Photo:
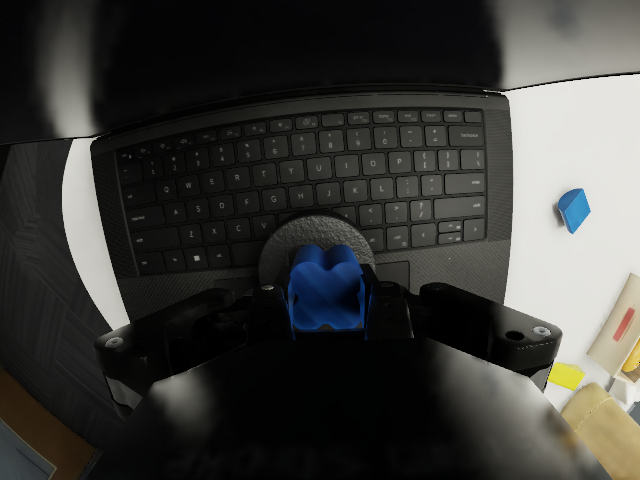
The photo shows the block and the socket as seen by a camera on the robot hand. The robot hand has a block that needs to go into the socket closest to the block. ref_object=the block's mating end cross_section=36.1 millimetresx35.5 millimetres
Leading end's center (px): (325, 273)
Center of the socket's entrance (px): (317, 274)
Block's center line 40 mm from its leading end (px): (326, 296)
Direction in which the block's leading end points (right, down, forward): [0.00, -0.18, 0.98]
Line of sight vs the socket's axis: 22°
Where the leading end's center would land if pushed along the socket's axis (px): (324, 264)
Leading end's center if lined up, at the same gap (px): (317, 283)

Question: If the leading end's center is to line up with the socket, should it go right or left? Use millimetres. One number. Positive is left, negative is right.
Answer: 4.9

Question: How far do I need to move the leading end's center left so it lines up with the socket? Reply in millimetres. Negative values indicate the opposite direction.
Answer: 4.9

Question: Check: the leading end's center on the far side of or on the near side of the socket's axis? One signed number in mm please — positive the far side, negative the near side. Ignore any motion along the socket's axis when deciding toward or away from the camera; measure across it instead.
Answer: -6.3

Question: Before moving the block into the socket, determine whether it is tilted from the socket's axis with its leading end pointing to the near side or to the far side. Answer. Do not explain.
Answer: Far side

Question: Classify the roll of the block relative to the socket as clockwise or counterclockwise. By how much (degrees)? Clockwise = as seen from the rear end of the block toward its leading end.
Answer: Clockwise, 1°
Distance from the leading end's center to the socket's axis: 8.0 mm
